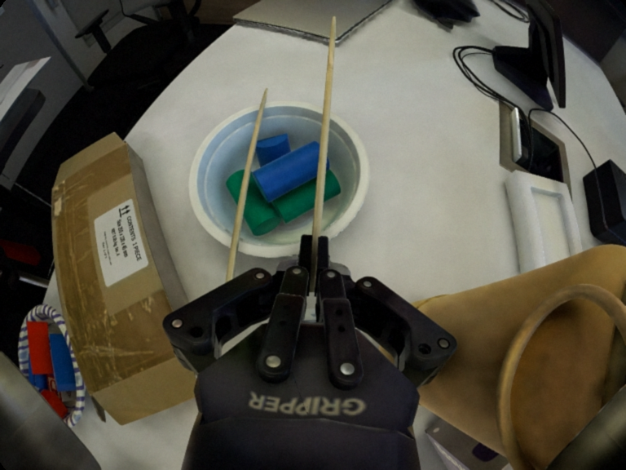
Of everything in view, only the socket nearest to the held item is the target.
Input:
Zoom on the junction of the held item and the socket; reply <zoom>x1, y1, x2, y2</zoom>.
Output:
<zoom>250, 240, 350, 340</zoom>
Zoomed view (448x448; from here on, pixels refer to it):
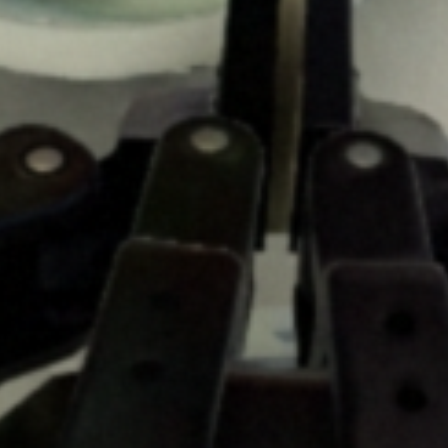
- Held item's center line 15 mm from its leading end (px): (284, 131)
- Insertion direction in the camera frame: [-0.09, 1.00, 0.03]
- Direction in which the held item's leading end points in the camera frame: [-0.08, 1.00, 0.01]
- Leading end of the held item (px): (275, 230)
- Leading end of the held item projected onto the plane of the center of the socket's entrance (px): (265, 347)
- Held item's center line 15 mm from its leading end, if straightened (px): (284, 131)
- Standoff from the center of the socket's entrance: 18 mm

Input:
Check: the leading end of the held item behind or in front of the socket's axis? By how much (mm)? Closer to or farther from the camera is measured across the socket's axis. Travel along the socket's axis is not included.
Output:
7 mm in front

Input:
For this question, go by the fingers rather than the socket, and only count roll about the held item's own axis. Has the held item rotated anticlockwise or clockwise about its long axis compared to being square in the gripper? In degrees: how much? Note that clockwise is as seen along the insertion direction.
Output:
Can't tell exactly from this view: probably between 3.0 deg anticlockwise and 50.0 deg anticlockwise. A closer look or another angle would help.

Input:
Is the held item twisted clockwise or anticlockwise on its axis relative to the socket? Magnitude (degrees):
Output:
Unclear from this view: somewhere between 50.0 deg clockwise and 3.0 deg clockwise. I'd look again from closer, or from another side.
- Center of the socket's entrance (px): (296, 335)

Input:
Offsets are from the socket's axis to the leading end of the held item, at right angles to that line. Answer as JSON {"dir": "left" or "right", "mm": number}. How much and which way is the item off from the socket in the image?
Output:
{"dir": "left", "mm": 5}

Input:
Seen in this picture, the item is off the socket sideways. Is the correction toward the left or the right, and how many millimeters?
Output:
Toward the right, 5 mm
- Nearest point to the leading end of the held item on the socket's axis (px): (307, 223)
